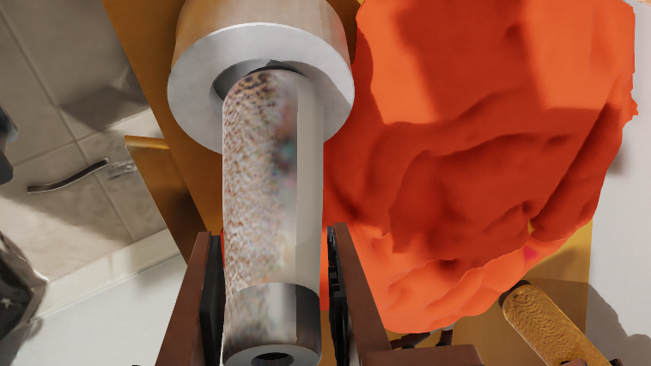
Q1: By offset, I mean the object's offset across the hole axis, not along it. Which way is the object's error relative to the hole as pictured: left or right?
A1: Right
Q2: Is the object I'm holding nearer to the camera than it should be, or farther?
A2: It's nearer than it should be.
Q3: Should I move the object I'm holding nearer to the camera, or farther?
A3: I should move it farther.
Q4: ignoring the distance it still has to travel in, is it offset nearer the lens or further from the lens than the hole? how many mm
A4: nearer the lens, 10.1 mm
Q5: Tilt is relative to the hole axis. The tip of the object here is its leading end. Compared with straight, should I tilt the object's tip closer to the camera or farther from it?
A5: Farther from the camera.
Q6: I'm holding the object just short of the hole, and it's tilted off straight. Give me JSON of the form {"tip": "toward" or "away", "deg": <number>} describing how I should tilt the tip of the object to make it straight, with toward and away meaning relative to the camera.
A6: {"tip": "away", "deg": 4}
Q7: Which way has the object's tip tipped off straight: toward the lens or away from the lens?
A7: Toward the lens, by 4°.
